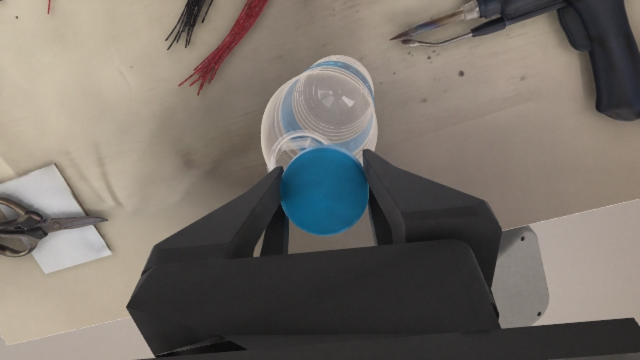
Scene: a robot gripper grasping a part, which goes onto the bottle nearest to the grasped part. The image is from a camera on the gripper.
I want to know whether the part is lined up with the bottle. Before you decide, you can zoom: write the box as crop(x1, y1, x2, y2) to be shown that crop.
crop(230, 120, 420, 310)
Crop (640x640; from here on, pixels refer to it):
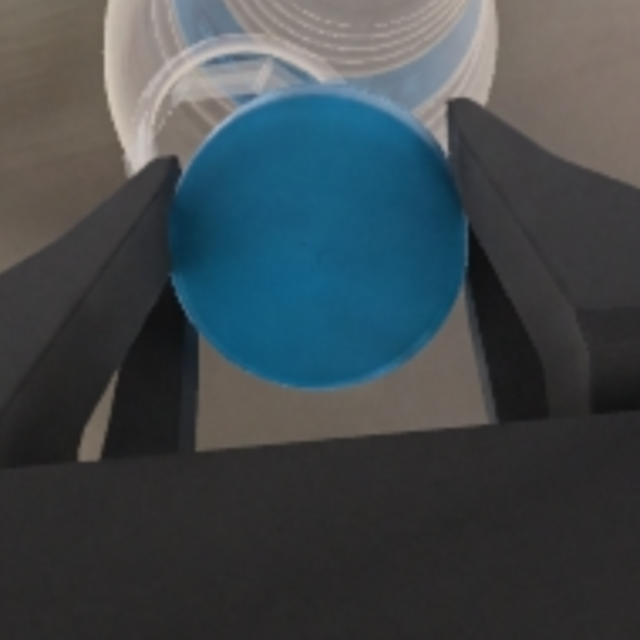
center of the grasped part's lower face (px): (321, 223)
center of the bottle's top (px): (233, 186)
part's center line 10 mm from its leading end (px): (317, 239)
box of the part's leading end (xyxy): [181, 82, 463, 359]
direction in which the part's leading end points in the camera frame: [0.06, -0.17, 0.98]
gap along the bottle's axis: 6 mm
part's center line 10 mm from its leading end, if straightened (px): (312, 257)
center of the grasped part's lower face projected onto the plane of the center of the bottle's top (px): (326, 204)
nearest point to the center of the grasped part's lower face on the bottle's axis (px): (225, 204)
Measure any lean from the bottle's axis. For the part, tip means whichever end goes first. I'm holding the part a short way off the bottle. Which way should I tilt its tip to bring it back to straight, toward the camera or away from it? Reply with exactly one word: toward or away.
toward
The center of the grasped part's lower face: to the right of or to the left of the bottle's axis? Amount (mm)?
right, 11 mm
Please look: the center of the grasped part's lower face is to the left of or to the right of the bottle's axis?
right
